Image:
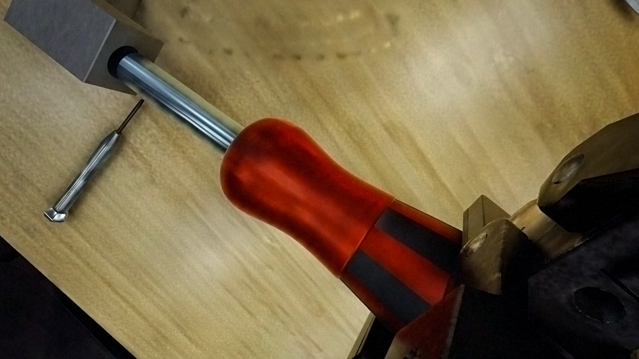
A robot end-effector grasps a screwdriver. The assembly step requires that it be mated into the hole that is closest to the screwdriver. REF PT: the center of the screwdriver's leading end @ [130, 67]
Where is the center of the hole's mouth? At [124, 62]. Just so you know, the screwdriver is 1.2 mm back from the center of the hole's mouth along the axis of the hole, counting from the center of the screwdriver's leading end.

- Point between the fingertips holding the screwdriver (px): [456, 274]

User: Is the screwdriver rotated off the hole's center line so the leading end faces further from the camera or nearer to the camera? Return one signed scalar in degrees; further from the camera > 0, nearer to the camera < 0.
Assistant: 1

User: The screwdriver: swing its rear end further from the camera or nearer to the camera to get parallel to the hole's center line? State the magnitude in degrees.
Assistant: Further, 1°

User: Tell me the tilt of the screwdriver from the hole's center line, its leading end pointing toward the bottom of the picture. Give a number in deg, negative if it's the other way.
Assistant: 1

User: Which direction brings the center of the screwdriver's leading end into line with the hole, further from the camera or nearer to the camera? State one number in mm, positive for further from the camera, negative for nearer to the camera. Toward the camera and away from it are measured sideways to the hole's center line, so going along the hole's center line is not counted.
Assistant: -2
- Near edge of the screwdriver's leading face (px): [119, 59]
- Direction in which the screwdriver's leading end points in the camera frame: [-0.80, -0.56, 0.23]
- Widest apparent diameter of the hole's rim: 36 px
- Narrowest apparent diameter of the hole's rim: 29 px
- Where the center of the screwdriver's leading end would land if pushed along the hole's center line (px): [128, 65]
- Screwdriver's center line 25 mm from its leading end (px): [186, 107]
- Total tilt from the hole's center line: 1°
